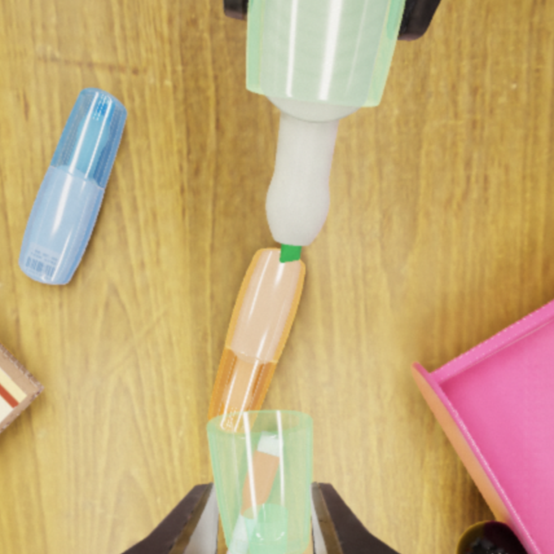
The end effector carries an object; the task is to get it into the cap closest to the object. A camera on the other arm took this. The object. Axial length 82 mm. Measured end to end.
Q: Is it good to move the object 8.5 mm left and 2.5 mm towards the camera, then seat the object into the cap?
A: Not yet. Tilt the object's back end 10° left and 13° away from the camera, pivoting on its leading end. Then make that move, and push it straight in.
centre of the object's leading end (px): [288, 263]
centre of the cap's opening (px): [259, 422]
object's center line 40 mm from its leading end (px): [318, 56]
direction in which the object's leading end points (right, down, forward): [-0.11, 0.83, 0.55]
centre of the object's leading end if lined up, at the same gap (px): [249, 268]
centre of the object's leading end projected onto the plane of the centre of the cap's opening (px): [295, 416]
